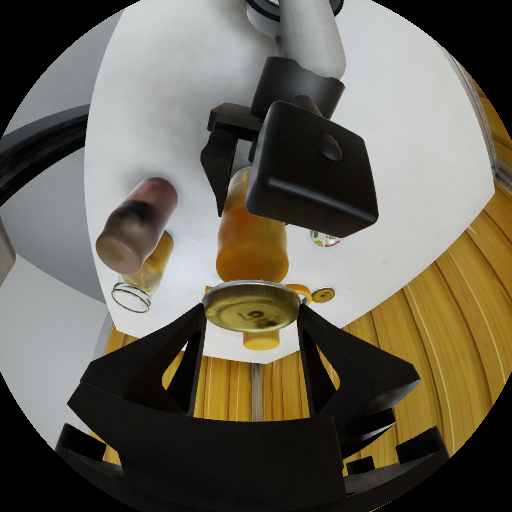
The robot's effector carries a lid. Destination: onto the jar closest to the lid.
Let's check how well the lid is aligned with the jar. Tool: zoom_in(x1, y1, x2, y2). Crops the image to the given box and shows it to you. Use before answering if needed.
zoom_in(160, 190, 330, 360)
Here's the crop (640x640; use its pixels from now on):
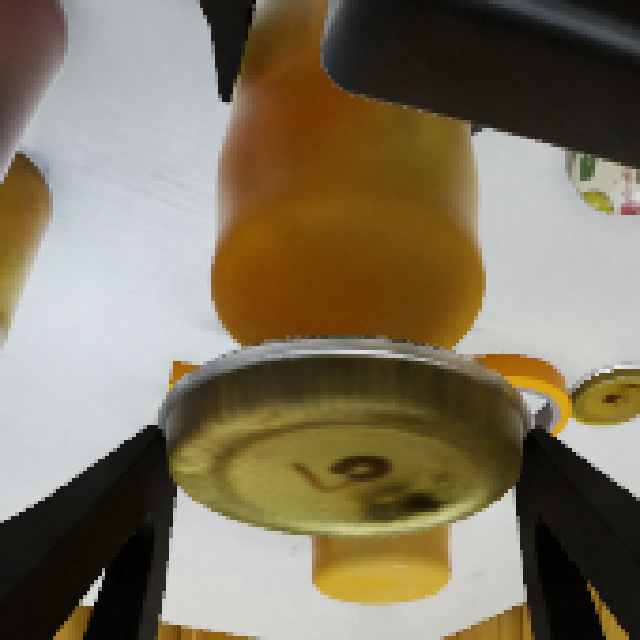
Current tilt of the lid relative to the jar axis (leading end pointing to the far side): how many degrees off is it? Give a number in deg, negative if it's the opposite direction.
-4.0
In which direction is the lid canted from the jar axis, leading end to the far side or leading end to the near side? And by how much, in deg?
Near side, 4.0°
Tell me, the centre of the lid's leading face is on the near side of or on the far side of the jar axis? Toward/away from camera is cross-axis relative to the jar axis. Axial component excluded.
Near side
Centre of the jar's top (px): [347, 313]
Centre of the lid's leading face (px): [344, 432]
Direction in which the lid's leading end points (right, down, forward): [0.00, -0.76, 0.65]
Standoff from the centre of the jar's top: 26 mm
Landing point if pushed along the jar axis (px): [344, 306]
